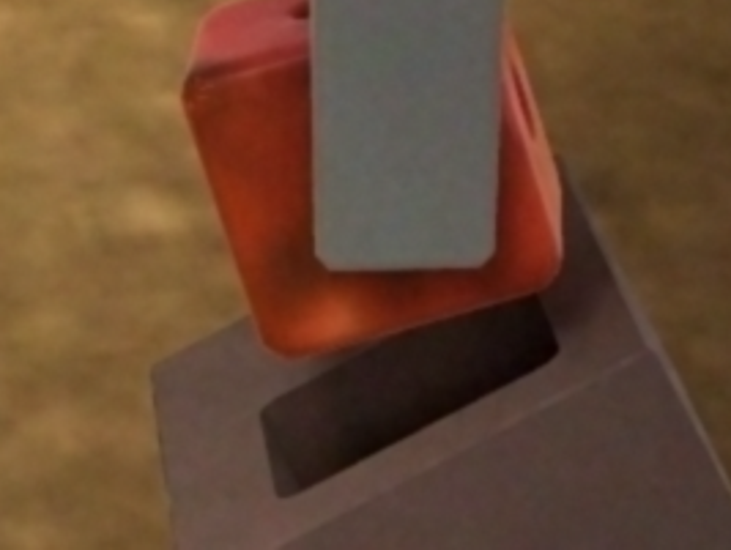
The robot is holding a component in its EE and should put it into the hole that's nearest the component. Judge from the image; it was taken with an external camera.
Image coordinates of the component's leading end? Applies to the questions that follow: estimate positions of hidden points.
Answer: [421, 286]
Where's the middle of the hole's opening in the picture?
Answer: [405, 382]
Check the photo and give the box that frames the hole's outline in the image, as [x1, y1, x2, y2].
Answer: [257, 267, 563, 504]
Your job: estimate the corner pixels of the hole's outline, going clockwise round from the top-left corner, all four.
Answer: [257, 407], [526, 267], [563, 355], [277, 504]
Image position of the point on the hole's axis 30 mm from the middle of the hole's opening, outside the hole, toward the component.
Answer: [279, 151]
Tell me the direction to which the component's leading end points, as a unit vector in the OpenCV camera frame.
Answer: [0.30, 0.93, 0.22]
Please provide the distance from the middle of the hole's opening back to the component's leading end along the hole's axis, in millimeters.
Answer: 8.2 mm
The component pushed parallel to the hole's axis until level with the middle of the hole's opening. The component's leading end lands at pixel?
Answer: [455, 348]
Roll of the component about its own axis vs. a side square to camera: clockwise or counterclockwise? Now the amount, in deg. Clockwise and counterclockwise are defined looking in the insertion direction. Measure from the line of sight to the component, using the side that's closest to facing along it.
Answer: Clockwise, 7°
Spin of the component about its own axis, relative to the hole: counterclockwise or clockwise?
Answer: Clockwise
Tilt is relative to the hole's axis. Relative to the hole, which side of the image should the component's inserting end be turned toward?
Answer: Right
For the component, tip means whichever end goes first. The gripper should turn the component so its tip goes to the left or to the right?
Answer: So the tip goes to the right.
